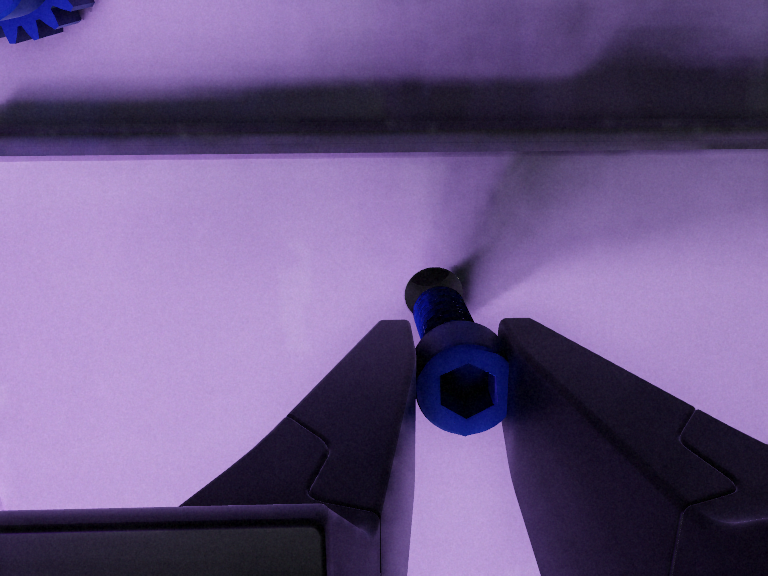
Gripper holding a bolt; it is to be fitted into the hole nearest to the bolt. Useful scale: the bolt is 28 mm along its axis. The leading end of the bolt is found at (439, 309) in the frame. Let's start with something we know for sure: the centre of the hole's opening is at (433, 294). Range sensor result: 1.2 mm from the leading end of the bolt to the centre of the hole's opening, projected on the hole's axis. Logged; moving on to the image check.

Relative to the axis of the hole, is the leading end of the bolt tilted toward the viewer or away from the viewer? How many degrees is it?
Away, 3.6°
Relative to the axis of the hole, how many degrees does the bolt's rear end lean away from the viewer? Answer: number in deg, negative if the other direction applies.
-3.6
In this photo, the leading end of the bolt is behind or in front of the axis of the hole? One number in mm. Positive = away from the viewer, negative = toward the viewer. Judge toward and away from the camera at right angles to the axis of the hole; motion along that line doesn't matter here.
2
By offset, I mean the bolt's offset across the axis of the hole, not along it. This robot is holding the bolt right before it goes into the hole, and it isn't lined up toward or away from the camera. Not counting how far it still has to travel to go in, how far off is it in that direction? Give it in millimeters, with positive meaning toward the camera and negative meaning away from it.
-2 mm
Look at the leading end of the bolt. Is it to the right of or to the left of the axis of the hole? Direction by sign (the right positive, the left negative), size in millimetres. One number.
0
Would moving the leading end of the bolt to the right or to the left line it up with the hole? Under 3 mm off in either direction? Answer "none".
none
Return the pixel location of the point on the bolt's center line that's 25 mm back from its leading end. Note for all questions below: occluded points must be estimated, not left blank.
(455, 380)
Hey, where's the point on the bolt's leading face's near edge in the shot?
(433, 285)
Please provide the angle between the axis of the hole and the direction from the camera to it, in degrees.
24.2°
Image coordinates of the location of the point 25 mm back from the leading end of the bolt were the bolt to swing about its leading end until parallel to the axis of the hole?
(456, 391)
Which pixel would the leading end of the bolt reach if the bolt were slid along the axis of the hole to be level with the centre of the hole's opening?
(438, 306)
